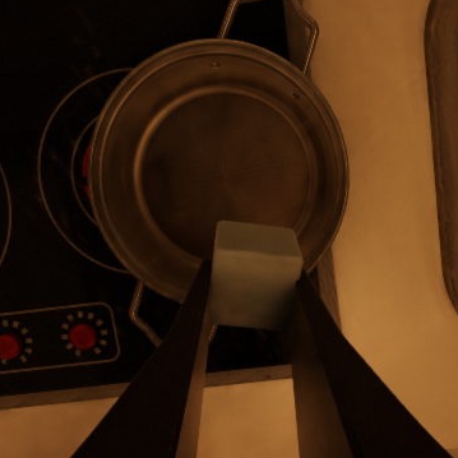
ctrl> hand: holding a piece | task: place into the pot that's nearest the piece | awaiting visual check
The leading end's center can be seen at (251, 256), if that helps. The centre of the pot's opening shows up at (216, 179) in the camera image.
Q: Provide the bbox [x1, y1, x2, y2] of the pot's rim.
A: [91, 44, 343, 303]
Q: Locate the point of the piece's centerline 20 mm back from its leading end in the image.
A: (253, 287)
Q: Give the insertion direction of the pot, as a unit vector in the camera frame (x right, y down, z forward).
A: [0.03, -0.14, 0.99]
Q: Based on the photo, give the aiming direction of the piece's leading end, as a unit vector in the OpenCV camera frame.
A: [-0.05, -0.40, 0.91]
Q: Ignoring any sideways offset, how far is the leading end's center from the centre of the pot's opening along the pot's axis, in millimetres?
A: Unclear from nearly end-on: about 12 to 30 mm. A side view would help.
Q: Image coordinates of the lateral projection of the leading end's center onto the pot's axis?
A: (205, 180)
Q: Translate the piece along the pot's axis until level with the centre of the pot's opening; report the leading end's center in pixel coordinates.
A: (255, 243)
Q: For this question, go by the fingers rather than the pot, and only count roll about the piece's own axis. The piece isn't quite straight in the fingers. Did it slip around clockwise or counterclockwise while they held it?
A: It slipped around clockwise, 5 degrees.
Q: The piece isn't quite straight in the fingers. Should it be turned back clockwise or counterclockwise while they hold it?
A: It should be turned back counterclockwise, 5 degrees.
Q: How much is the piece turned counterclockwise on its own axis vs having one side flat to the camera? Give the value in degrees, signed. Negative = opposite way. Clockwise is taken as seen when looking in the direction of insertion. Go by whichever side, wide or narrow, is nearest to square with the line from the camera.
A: -11
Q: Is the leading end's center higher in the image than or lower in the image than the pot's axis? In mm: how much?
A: lower, 24.5 mm
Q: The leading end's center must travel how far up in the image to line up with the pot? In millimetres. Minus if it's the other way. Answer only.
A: +24.5
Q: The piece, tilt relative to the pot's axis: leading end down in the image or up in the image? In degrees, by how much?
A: up, 16°
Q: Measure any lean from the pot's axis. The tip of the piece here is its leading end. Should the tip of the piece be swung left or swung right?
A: It should be swung right.
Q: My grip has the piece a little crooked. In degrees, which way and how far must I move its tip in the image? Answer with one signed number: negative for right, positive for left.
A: -4°
